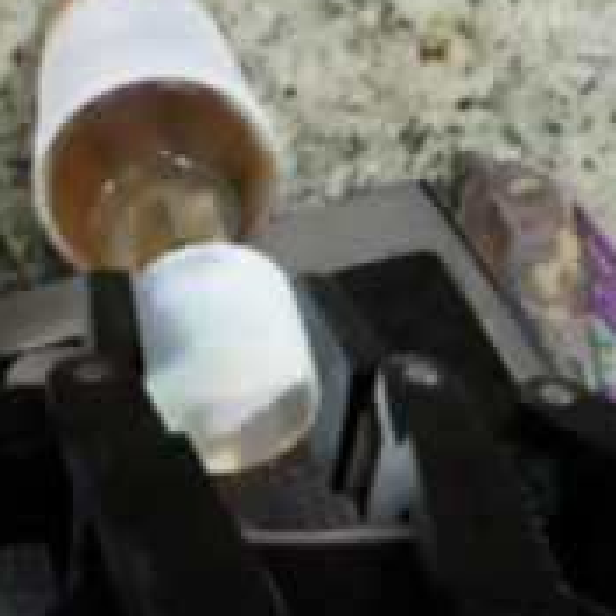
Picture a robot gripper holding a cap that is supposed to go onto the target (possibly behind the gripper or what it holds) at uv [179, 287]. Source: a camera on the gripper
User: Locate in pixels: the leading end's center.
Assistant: [207, 313]

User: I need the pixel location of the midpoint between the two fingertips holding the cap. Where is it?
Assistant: [205, 320]

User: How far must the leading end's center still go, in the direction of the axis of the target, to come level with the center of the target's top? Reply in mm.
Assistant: 37 mm

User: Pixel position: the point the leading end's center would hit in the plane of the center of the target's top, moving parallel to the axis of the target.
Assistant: [184, 215]

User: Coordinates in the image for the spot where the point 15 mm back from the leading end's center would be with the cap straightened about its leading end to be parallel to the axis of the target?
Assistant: [219, 364]

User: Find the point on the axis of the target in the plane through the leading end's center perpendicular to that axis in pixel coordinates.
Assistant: [200, 392]

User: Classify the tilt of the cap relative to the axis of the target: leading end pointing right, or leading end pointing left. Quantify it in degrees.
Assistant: 2 deg right

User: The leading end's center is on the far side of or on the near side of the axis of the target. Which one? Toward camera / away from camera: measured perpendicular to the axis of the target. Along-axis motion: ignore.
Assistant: near side

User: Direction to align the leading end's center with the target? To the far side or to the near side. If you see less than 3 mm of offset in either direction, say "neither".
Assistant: far side

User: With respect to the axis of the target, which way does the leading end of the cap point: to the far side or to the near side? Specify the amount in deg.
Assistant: 8 deg to the near side

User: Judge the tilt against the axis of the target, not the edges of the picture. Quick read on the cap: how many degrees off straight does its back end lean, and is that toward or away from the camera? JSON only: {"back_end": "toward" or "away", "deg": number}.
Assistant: {"back_end": "away", "deg": 8}

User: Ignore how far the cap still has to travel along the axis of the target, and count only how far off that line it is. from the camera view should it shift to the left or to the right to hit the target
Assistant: to the left

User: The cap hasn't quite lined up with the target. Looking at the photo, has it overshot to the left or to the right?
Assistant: It has overshot to the right.
